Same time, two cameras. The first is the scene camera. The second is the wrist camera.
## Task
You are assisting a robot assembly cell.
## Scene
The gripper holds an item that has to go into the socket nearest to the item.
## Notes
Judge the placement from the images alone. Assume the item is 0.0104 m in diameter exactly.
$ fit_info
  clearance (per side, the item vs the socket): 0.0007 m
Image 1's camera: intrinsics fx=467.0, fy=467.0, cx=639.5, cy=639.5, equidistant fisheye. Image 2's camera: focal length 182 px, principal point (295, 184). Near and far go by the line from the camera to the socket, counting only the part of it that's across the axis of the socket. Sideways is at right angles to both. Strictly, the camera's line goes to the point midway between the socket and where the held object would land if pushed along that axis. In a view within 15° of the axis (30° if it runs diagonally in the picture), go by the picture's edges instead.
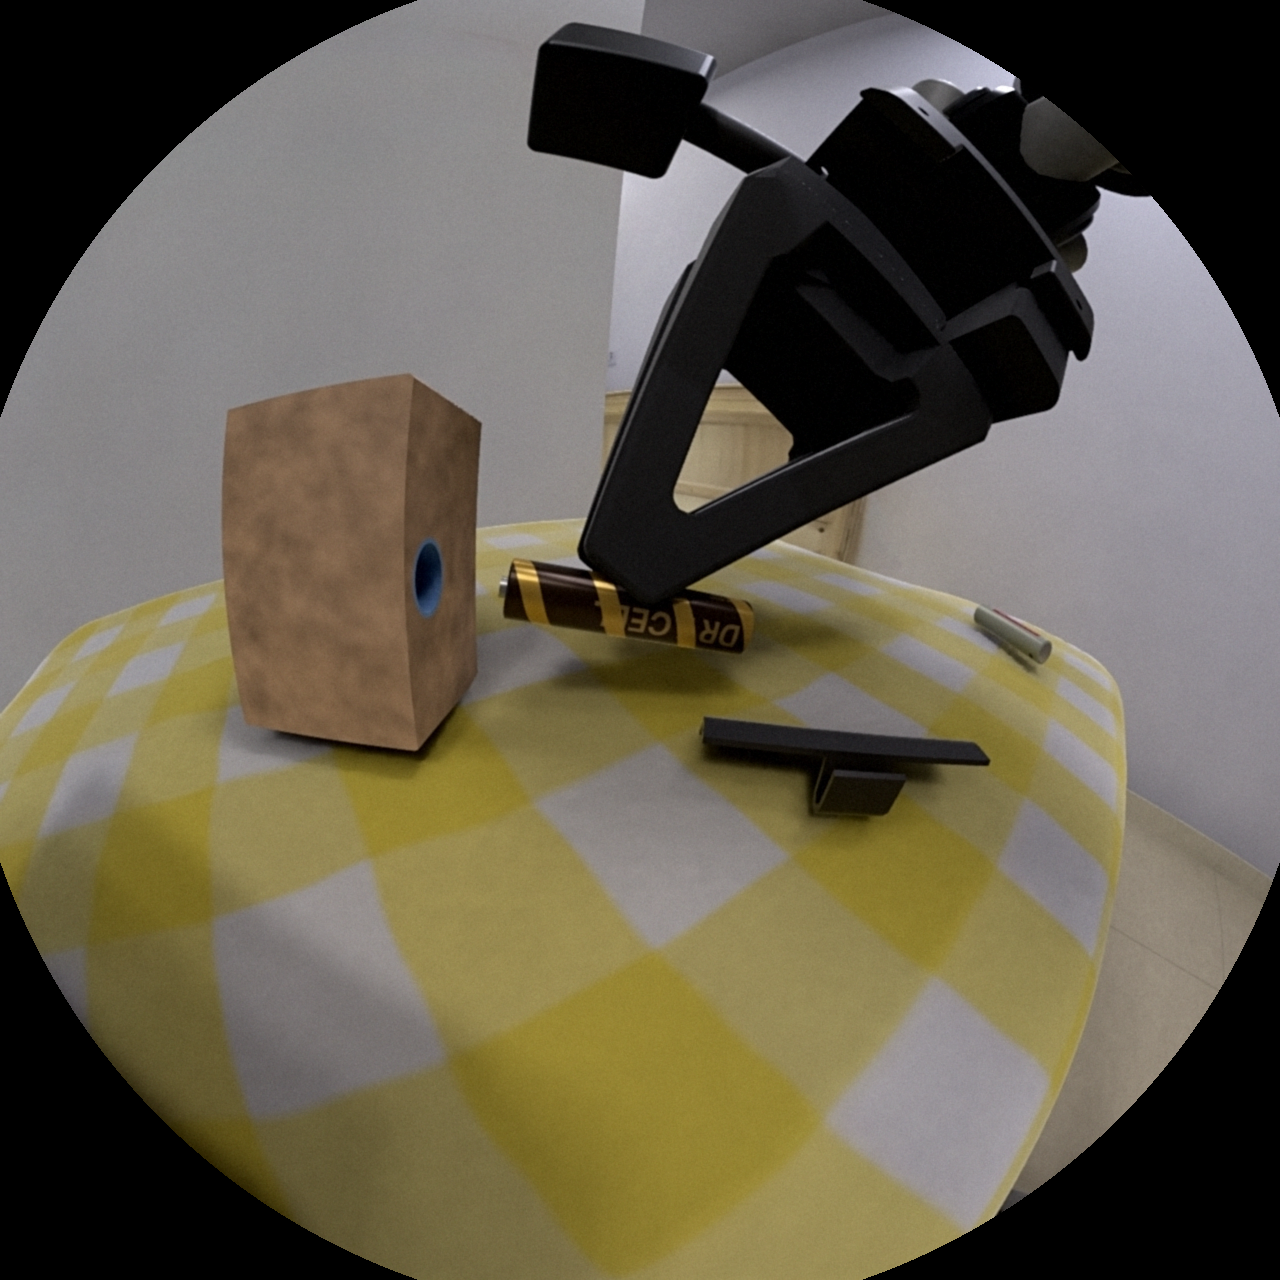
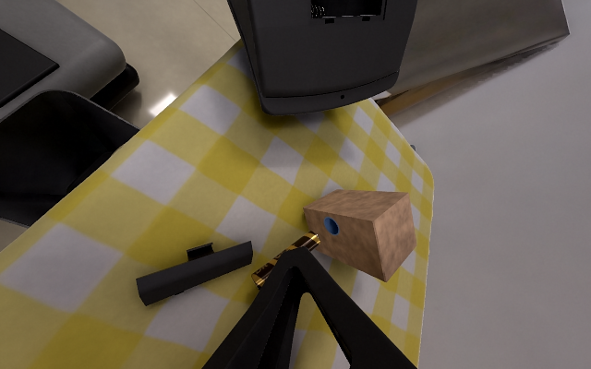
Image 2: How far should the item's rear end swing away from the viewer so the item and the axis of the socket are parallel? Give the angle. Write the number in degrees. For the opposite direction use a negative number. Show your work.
If it were straight, the item would be seen about 59° from end-on
It's seen about 72° from end-on
Its rear end leans 72 - 59 = 13° away from the viewer, so its leading end points toward the viewer
Answer: -13

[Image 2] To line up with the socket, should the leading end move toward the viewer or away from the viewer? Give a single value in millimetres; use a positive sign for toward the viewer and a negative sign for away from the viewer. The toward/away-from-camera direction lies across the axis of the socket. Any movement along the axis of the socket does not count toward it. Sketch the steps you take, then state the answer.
Image 2: leading end at (316, 235), socket at (331, 226)
Image 1: leading end at (500, 586), socket at (429, 577)
Let g be the gap along the axis, d the offset away from image 2's camera, and s the offset downward in image 2
s ≈ -0.1 mm
In image 2 it looks 11.1 mm out along the axis: 0.81 g + 0.59 d = 11.1
In image 1 it looks 1.2 mm across the axis (down is positive): 0.75 d - 0.66 s = 1.2
Solving: g = 12.6 mm, d = 1.5 mm
Answer: 1.5

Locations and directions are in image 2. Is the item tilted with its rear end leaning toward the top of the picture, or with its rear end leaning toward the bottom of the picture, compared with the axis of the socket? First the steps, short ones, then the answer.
Leading end at (316, 235)
30 mm back along its center line: (277, 266)
If it were straight, that would be at (277, 262)
The difference has a component of 3.4 px toward the bottom of the picture
At about 1.88 px/mm, that's 3.4 / 1.88 = 1.8 mm
Its rear end leans asin(1.8 / 30) = 3° that way, so its leading end points toward the top of the picture
Answer: down
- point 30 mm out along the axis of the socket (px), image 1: (604, 583)
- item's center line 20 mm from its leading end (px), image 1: (616, 605)
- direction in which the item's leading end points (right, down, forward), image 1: [-0.95, -0.15, -0.26]
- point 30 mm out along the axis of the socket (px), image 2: (296, 249)
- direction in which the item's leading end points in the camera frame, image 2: [0.79, -0.49, 0.36]
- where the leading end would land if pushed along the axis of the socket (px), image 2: (330, 226)
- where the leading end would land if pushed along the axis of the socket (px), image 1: (431, 585)

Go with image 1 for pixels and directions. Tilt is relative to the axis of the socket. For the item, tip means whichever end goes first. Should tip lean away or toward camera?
away
